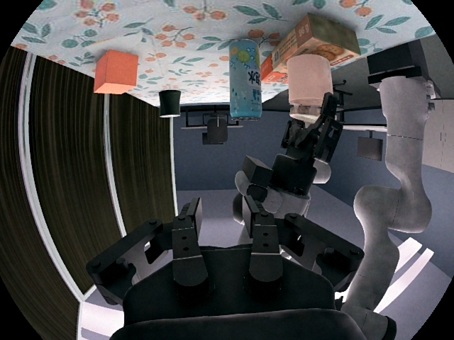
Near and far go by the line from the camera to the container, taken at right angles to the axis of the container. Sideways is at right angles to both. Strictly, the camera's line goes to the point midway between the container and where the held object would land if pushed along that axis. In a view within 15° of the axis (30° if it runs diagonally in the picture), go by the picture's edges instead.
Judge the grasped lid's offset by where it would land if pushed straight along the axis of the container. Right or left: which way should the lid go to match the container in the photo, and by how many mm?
Left, 3.5 mm
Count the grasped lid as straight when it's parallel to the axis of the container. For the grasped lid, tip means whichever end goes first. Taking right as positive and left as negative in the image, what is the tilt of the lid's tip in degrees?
7.7°
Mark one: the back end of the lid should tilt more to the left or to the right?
right
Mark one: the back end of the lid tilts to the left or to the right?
left
